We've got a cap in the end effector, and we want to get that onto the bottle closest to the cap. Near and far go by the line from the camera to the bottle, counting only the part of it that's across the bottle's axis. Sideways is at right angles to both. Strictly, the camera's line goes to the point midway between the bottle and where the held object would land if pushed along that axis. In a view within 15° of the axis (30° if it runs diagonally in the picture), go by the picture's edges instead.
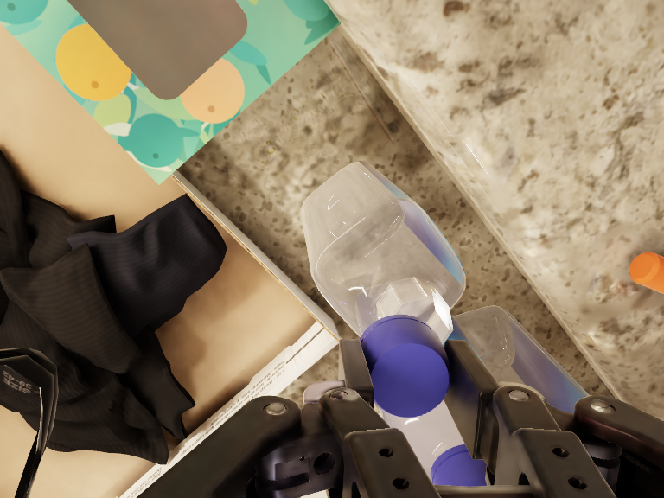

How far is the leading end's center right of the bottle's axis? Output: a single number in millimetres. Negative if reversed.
-11.7
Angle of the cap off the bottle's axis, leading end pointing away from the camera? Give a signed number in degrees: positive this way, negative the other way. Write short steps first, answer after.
Leading end at [398, 355]
20 mm back along its center line: [408, 379]
If it were straight, that would be at [412, 388]
The difference has a component of 9.1 px toward the camera
At about 2.6 px/mm, that's 9.1 / 2.6 = 3.5 mm
Its rear end leans asin(3.5 / 20) = 10° that way, so its leading end points away from the camera
So: 10
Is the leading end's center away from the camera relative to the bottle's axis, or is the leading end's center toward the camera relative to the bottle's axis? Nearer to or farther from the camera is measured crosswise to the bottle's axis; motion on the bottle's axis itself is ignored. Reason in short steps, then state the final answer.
Leading end at [398, 355], bottle at [419, 327]
Gap along the axis ≈ 5.5 mm
Pushed straight on, it lands at [394, 347]
Its miss has a component of 7.4 px away from the camera
Scale that way ≈ 2.34 px/mm
Offset = 7.4 / 2.34 = 3.2 mm
So: away
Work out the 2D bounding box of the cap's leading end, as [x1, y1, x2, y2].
[354, 313, 441, 396]
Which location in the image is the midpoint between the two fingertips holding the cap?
[401, 366]
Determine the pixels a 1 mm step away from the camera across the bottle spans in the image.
2.4
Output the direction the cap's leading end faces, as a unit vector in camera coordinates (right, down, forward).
[-0.04, -0.16, 0.99]
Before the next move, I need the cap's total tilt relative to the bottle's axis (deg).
10°
